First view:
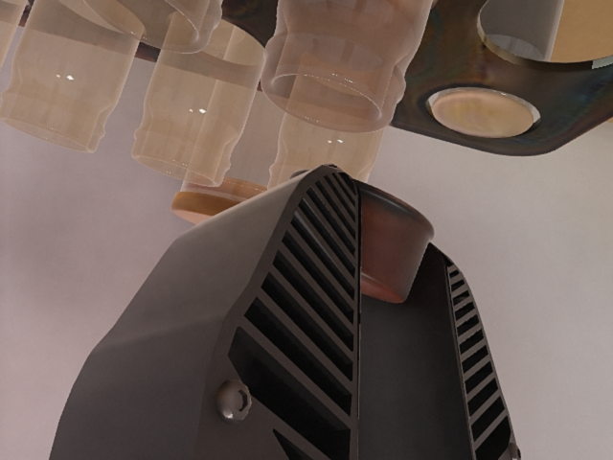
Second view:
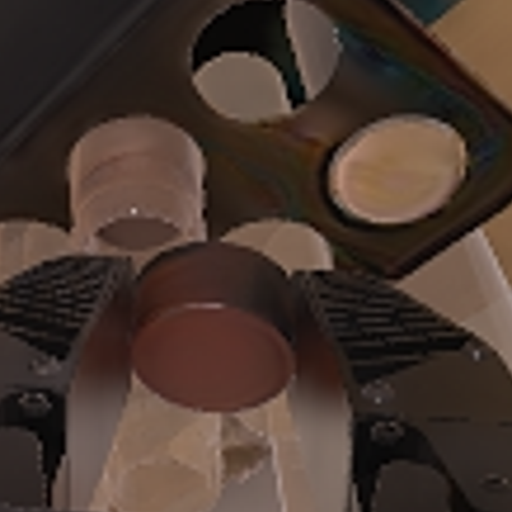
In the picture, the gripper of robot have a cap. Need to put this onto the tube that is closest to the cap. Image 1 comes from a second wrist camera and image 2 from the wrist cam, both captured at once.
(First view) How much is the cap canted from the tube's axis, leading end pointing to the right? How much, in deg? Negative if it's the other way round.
7
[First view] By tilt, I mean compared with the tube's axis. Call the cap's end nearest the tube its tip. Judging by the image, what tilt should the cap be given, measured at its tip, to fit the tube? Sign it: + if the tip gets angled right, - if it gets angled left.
-7°
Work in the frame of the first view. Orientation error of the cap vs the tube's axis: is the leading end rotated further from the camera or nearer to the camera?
further
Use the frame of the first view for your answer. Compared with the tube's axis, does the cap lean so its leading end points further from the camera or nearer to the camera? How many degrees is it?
further, 3 degrees
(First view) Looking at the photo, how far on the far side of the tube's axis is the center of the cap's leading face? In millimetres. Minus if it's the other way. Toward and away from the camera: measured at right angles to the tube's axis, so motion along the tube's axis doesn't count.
7.3
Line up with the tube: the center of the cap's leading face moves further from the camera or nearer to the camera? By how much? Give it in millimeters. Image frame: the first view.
nearer, 7.3 mm
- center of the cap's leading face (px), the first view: (360, 206)
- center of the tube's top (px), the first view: (324, 106)
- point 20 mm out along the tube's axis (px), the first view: (294, 206)
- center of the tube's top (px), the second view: (139, 258)
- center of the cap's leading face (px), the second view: (214, 298)
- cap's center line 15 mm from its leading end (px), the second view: (211, 363)
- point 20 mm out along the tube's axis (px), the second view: (142, 333)
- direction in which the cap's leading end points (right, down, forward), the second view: [0.14, -0.60, 0.79]
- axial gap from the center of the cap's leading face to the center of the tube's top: 15.1 mm
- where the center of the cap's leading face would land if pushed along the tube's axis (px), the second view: (208, 243)
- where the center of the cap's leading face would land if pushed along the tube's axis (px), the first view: (380, 136)
